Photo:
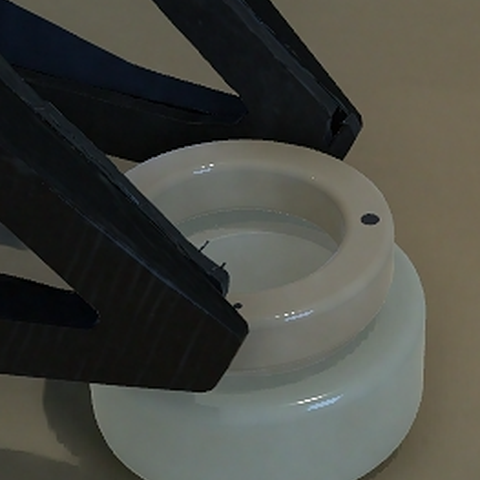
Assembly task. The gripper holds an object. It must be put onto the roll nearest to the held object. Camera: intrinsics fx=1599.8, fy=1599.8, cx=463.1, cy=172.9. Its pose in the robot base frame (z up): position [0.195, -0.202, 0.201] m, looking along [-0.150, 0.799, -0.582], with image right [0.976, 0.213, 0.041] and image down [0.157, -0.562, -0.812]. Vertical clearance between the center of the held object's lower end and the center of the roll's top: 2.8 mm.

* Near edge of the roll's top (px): (262,412)
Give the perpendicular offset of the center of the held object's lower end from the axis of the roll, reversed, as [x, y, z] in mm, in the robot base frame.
[1.8, -0.1, 0.0]
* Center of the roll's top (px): (255,293)
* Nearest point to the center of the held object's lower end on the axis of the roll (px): (255,276)
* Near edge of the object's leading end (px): (246,376)
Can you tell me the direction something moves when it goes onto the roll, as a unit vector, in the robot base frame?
[0.00, 0.00, -1.00]
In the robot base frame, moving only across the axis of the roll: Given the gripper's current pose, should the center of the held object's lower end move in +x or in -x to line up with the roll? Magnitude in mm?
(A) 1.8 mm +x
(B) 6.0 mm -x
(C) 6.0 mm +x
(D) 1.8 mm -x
A
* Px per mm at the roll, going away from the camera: 5.0
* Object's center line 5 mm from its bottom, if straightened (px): (240,243)
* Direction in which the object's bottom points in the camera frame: [-0.05, 0.82, 0.57]
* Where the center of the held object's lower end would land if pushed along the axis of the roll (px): (242,290)
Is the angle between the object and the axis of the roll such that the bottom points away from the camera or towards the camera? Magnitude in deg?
Towards, 0.5°
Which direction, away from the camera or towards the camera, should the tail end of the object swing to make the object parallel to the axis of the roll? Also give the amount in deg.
Towards, 0.5°
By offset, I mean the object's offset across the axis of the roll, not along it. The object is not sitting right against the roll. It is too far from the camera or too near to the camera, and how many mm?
Too far from the camera, by 0.7 mm.
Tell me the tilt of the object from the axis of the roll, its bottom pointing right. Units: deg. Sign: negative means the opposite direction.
-0.4
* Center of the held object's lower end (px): (241,273)
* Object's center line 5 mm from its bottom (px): (240,242)
